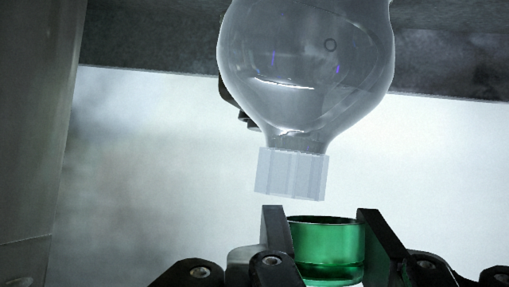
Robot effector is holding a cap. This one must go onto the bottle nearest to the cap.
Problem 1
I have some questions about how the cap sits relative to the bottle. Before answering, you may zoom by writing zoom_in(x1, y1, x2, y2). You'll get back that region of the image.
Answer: zoom_in(180, 77, 390, 287)
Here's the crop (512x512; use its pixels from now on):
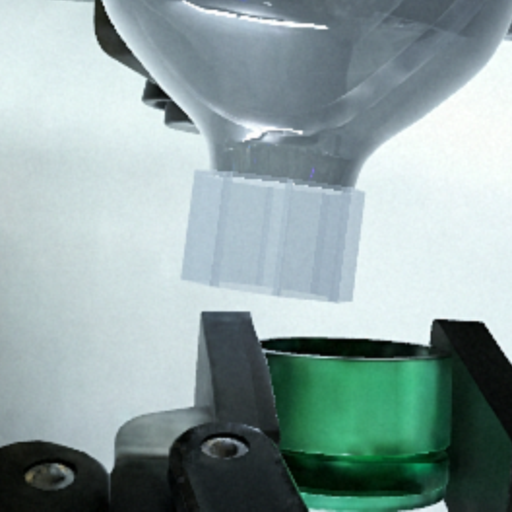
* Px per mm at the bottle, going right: 6.9
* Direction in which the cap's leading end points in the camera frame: [0.03, -1.00, 0.06]
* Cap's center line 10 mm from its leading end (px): [343, 417]
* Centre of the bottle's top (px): [266, 290]

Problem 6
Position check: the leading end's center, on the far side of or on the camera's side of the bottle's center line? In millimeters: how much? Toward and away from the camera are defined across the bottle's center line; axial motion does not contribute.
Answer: Hard to tell from this view: probably between 5.0 mm to the camera's side and 16.0 mm to the far side. I'd look again from closer, or from another side.
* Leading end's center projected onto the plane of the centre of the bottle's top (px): [350, 303]
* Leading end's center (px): [344, 346]
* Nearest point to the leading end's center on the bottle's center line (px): [261, 333]

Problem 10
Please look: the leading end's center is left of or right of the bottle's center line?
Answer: Right

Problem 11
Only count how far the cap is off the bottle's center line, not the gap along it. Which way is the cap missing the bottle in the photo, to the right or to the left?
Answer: It's missing it to the right.
